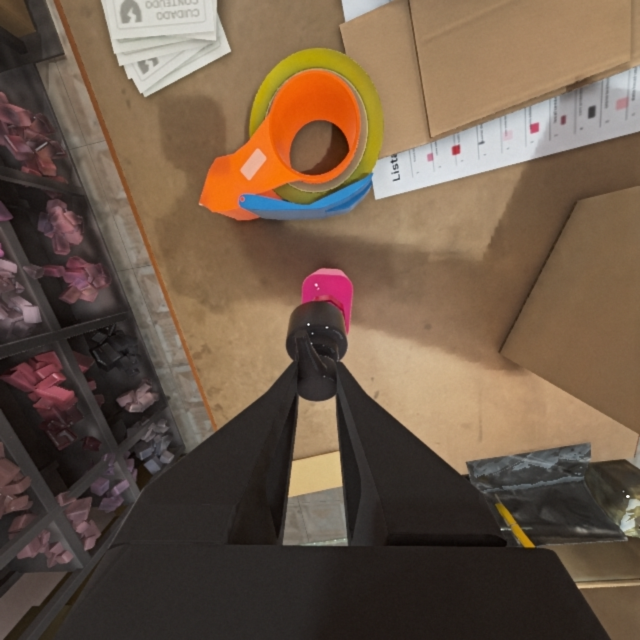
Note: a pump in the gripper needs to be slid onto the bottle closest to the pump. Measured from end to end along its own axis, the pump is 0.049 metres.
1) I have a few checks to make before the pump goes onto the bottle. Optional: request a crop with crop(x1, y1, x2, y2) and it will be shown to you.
crop(250, 280, 380, 410)
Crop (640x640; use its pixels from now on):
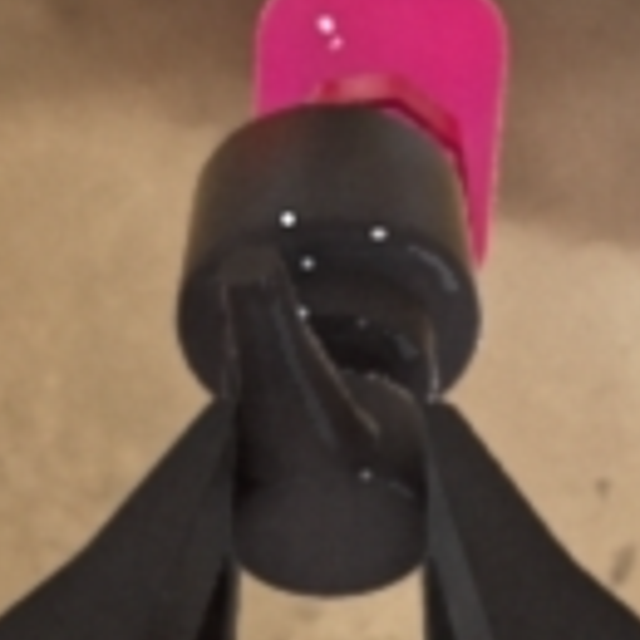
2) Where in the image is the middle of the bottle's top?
(367, 200)
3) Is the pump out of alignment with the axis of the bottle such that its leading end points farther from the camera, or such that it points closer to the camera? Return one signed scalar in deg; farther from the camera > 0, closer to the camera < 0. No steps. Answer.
-20.2
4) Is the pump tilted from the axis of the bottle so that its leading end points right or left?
Left
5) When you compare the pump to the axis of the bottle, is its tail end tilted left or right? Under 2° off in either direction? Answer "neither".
Right
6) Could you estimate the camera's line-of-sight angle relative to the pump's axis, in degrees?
38.1
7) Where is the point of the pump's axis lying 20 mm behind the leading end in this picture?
(329, 325)
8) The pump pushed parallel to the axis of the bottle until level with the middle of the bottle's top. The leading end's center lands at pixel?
(333, 198)
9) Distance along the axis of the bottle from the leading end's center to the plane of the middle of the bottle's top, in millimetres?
9.1 mm
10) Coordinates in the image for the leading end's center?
(328, 217)
